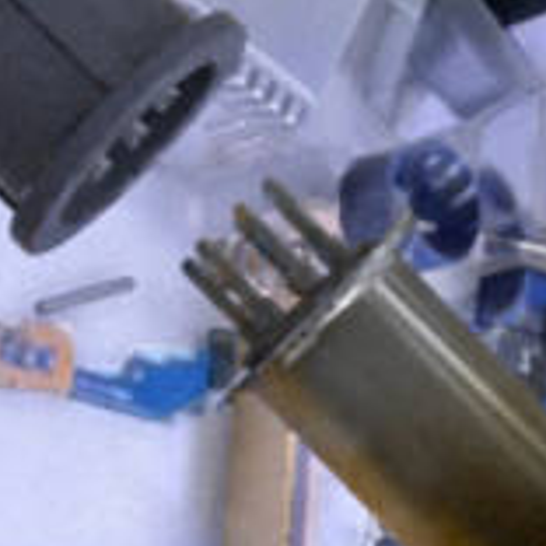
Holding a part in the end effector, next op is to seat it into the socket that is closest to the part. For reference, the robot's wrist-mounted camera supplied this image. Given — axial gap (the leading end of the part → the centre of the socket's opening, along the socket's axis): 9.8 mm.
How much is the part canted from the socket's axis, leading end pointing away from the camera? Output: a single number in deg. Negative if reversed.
-1

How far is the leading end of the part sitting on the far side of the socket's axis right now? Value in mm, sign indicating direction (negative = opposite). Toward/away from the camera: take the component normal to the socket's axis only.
12

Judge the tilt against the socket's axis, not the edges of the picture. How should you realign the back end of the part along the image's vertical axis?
Tilt it up

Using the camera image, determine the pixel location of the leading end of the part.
(226, 219)

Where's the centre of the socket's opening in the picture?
(140, 144)

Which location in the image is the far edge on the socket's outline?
(152, 156)

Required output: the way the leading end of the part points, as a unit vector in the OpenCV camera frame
[-0.70, -0.72, -0.04]

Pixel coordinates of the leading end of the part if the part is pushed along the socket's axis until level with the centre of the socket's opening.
(158, 153)
